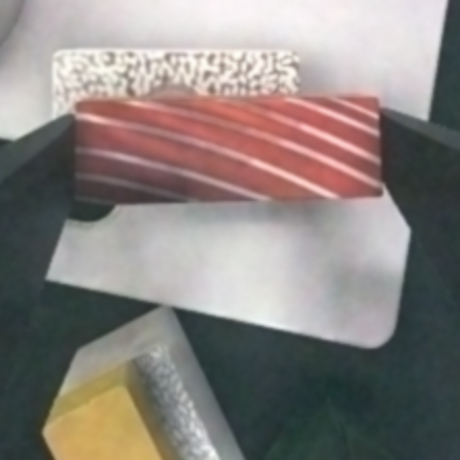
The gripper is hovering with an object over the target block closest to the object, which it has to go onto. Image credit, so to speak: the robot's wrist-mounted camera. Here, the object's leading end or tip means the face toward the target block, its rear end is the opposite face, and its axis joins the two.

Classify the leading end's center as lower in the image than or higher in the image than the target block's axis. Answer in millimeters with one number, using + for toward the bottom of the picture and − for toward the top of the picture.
5.7
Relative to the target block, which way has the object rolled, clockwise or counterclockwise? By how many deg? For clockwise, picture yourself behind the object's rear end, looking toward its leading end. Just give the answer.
0.6 degrees counterclockwise
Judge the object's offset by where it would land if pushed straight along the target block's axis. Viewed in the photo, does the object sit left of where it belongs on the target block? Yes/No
No
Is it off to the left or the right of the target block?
right
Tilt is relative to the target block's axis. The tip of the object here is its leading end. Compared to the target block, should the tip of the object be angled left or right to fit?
Right.
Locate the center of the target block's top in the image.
(175, 116)
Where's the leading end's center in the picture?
(225, 140)
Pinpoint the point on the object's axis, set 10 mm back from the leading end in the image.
(230, 149)
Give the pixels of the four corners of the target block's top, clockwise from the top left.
(51, 49), (301, 49), (303, 184), (49, 182)
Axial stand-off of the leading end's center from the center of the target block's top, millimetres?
Can't tell exactly when looking along the axis: probably 2 to 15 mm. A side view would help.
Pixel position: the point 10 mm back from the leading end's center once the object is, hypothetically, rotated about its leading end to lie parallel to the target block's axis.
(227, 149)
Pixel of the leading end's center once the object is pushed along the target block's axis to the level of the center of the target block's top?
(224, 137)
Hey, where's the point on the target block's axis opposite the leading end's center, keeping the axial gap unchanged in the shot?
(173, 119)
